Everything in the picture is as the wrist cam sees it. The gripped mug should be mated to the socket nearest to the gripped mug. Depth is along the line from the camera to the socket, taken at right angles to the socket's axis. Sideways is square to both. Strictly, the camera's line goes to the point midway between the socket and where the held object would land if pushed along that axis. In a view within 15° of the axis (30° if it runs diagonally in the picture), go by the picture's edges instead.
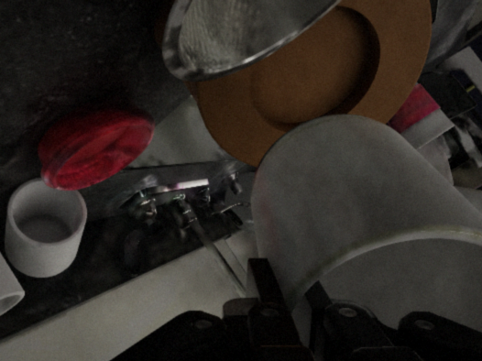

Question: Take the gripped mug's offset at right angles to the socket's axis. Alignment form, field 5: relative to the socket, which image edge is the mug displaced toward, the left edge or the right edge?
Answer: Left edge
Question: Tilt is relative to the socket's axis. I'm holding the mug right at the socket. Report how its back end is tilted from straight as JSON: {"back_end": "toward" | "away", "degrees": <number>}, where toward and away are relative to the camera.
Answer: {"back_end": "toward", "degrees": 13}
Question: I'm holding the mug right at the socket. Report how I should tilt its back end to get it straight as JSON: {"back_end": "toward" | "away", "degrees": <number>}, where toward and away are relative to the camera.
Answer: {"back_end": "away", "degrees": 13}
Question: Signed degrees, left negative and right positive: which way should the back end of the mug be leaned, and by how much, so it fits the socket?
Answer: +2°
